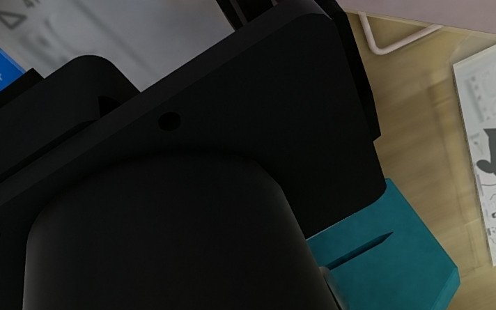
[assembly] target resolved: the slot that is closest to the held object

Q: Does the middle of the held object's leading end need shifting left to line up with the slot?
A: no

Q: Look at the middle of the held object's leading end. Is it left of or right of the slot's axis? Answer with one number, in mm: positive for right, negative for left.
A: -19.9

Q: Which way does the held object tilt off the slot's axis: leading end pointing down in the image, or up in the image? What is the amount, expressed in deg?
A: 8° down

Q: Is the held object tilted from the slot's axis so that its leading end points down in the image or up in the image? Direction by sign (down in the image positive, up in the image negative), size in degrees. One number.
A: 8

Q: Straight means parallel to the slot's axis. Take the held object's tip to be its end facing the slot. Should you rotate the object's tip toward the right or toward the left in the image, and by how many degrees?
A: Toward the left, 3°

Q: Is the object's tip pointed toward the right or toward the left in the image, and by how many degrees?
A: Toward the right, 3°

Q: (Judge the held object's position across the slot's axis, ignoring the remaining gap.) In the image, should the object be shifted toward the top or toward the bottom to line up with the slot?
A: Toward the bottom

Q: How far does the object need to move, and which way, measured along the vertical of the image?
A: 17.4 mm toward the bottom

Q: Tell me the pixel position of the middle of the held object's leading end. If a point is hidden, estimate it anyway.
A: [300, 244]

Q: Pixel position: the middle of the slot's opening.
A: [333, 264]

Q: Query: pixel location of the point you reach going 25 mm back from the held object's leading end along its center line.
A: [284, 225]

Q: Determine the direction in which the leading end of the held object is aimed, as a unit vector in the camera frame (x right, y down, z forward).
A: [0.50, 0.60, 0.63]

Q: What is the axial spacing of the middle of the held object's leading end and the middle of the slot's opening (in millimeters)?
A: 1.4

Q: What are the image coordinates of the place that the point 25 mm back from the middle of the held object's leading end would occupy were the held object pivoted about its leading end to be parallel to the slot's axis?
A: [286, 229]

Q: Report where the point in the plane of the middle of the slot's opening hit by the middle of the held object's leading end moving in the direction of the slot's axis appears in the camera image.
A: [301, 245]
